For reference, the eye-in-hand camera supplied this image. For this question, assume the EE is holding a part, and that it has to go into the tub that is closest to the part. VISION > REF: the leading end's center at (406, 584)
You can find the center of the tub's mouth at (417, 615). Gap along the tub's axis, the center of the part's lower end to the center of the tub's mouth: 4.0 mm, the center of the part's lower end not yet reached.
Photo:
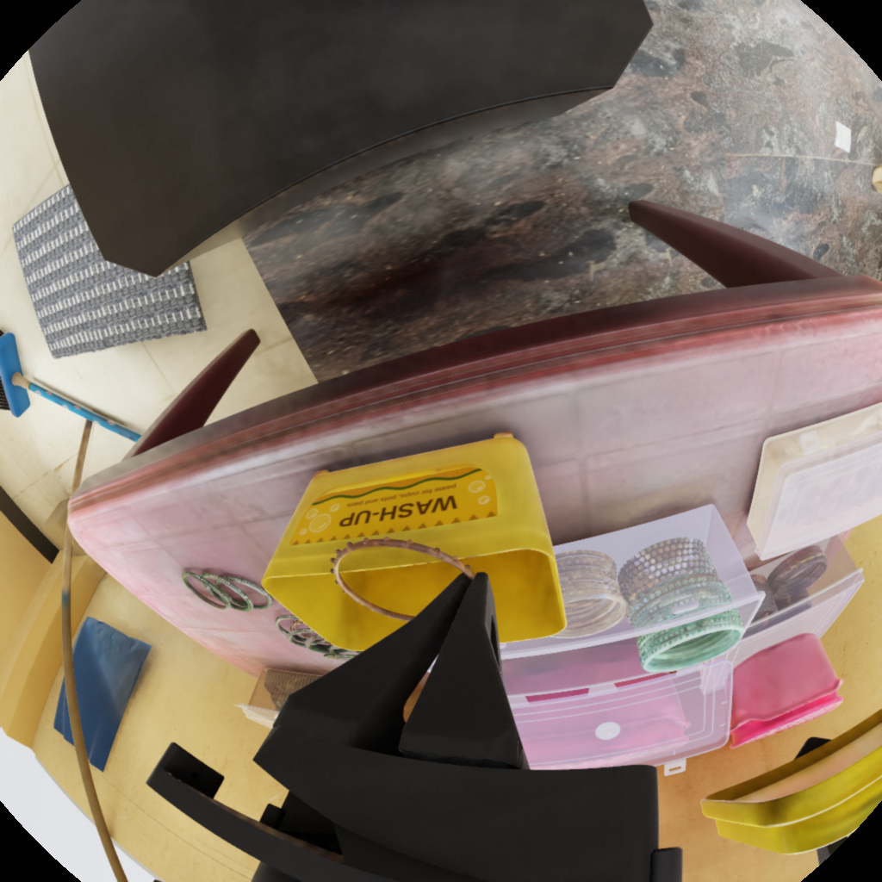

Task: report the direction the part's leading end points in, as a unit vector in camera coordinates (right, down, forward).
[0.15, -0.61, 0.78]
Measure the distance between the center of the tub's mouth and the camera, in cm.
17.8 cm
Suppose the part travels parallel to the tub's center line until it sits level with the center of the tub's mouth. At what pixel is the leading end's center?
(407, 575)
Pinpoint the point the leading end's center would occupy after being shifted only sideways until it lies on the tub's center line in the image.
(416, 623)
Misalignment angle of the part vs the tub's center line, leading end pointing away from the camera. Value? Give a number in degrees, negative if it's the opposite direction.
0
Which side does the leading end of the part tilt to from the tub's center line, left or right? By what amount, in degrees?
right, 6°
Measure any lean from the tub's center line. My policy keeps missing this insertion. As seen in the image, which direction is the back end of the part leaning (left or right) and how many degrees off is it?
Left, 6 degrees
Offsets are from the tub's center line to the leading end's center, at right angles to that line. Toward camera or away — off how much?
34.2 mm toward the camera.
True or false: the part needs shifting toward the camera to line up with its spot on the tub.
False
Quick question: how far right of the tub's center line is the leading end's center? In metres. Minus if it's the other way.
-0.0053
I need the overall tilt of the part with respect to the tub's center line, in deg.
6°
